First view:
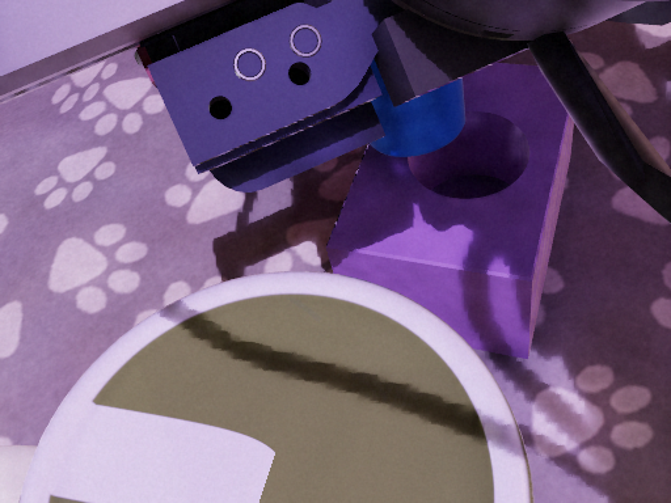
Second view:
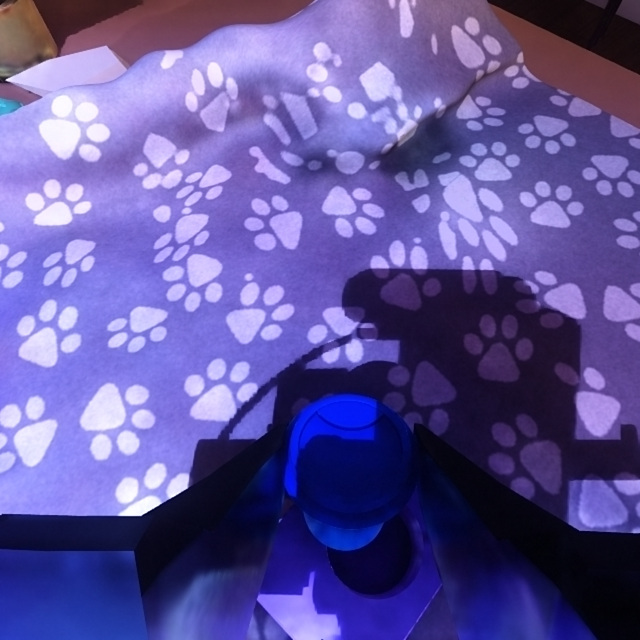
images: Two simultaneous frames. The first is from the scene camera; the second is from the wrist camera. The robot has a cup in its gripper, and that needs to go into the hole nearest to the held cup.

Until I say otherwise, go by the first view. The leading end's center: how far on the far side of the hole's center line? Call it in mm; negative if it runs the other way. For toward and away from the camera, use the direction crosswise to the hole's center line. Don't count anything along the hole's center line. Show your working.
Leading end at [417, 131], hole at [467, 152]
Gap along the axis ≈ 5.2 mm
Pushed straight in, it lands at [418, 145]
Its miss has a component of 12.9 px away from the camera
Scale that way ≈ 2.6 px/mm
Offset = 12.9 / 2.6 = 5.0 mm
Answer: 5.0

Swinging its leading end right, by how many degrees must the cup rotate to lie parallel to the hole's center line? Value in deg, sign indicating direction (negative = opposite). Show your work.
Leading end at [417, 131]
10 mm back along its center line: [410, 99]
If it were straight, that would be at [413, 104]
The difference has a component of 3.3 px left
At about 3.78 px/mm, that's 3.3 / 3.78 = 0.9 mm
Its back end leans asin(0.9 / 10) = 5° that way, so its leading end points right
Answer: -5

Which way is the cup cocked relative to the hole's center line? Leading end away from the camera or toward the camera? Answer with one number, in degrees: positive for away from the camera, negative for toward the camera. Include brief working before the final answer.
If it were straight, the cup would be seen about 46° from end-on
It's seen about 60° from end-on
Its back end leans 60 - 46 = 14° away from the camera, so its leading end points toward the camera
Answer: -14
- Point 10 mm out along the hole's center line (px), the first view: [466, 126]
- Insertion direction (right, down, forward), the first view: [0.17, 0.59, 0.79]
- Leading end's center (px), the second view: [344, 509]
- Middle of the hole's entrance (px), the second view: [374, 542]
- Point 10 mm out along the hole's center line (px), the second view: [377, 541]
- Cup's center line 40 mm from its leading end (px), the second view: [349, 452]
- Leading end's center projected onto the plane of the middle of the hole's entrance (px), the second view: [343, 510]
